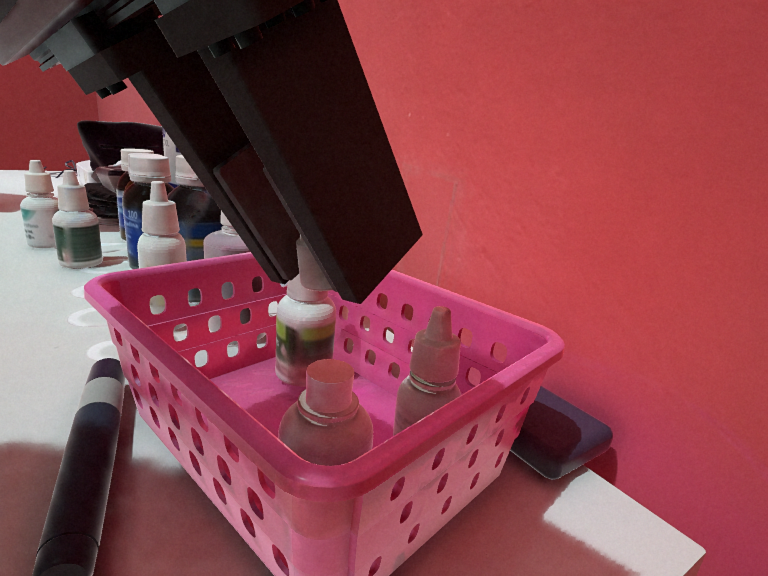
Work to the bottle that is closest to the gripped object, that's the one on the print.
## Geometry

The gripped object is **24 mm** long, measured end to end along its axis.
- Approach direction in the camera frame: [-0.09, 0.94, 0.34]
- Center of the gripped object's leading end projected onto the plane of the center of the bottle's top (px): [330, 369]
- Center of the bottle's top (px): [330, 370]
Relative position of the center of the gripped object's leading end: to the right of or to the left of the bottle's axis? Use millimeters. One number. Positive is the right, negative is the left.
-0.1
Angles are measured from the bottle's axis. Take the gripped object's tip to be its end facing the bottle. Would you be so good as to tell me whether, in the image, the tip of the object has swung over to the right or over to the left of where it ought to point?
It has swung 15° over to the right.
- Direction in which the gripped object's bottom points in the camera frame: [0.16, 0.91, 0.39]
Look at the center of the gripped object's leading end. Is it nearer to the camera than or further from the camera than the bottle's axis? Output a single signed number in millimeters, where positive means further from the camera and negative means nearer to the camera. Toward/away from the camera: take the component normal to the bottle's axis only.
0.3
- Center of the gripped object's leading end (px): [335, 277]
